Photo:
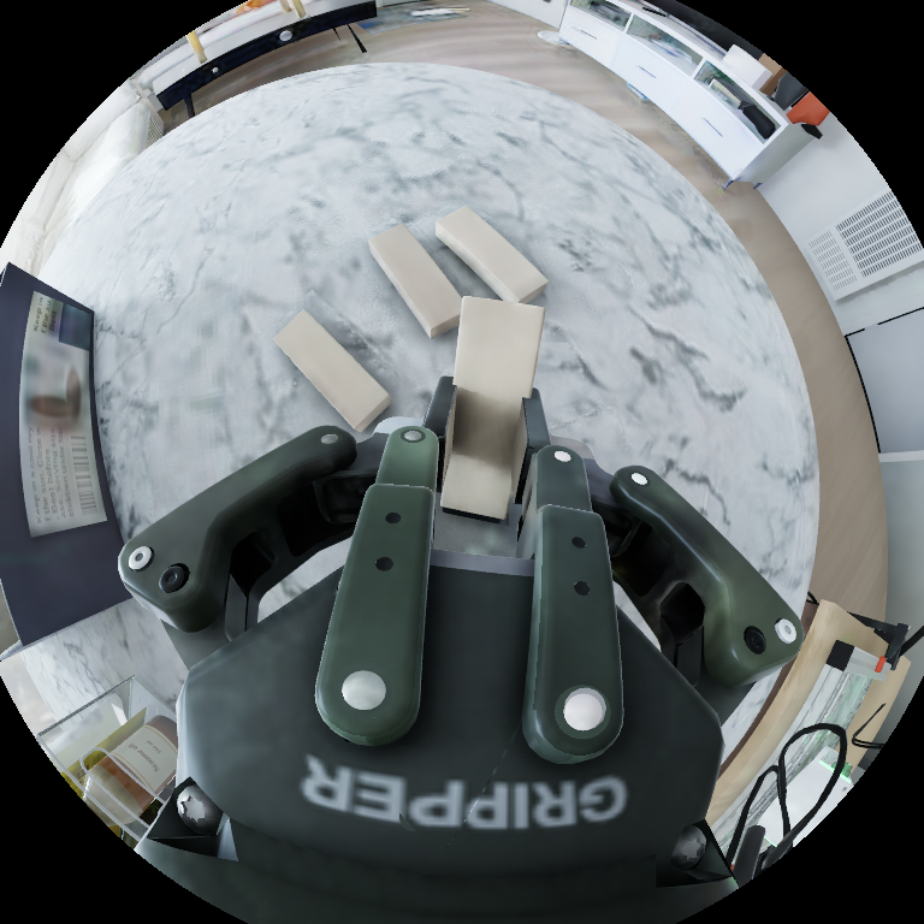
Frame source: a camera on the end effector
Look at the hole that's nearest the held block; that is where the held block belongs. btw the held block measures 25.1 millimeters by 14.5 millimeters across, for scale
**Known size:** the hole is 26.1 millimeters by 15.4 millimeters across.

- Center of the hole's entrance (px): [476, 507]
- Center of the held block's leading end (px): [475, 503]
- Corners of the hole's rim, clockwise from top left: [445, 489], [507, 502], [509, 526], [441, 512]
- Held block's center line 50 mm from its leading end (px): [495, 377]
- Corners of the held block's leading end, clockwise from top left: [448, 488], [509, 500], [505, 520], [439, 507]
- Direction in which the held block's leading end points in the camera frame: [-0.11, 0.88, 0.45]
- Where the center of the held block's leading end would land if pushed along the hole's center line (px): [474, 507]
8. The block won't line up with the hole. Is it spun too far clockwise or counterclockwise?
It's spun 9.2° too far clockwise.
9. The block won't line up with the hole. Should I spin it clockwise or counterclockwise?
Spin it 9.2° counterclockwise.
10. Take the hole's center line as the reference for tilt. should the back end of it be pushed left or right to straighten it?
right
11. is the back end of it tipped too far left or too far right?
left
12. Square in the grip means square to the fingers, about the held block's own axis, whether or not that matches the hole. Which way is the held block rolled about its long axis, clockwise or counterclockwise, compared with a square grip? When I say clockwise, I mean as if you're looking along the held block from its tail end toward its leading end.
Clockwise
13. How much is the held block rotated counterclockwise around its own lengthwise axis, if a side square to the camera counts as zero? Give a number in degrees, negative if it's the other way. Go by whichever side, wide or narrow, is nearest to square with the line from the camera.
-4.8
